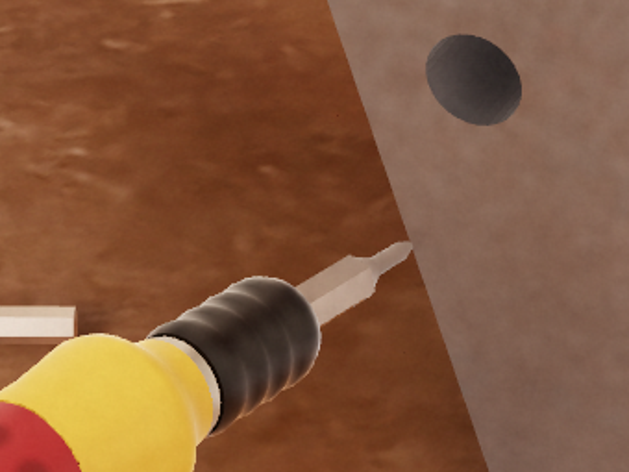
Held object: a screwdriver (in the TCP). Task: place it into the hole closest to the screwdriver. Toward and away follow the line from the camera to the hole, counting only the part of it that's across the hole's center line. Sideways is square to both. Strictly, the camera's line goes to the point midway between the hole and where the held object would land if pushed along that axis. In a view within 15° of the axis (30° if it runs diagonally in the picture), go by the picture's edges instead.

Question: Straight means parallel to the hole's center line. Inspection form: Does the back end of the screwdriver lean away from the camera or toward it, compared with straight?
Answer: The back end leans 3.2° toward the camera.
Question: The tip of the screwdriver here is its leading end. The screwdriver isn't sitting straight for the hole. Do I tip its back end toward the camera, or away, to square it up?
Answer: Away
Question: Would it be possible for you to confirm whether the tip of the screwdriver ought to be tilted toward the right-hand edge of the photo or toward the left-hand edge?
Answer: It ought to be tilted toward the left-hand edge.
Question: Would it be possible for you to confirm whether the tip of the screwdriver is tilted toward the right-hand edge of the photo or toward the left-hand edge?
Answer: It is tilted toward the right-hand edge.
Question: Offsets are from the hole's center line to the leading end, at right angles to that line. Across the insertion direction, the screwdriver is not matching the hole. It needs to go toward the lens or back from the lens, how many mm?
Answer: Toward the lens, 2.9 mm.
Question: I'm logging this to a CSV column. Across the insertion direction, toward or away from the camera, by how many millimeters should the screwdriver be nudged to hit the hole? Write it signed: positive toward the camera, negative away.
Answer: 2.9
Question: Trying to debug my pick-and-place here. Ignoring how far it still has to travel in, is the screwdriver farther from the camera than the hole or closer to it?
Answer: Farther
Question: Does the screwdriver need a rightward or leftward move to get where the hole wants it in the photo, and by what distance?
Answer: Leftward, 5.2 mm
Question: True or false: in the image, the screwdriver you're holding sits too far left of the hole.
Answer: False
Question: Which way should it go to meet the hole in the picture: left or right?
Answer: Left
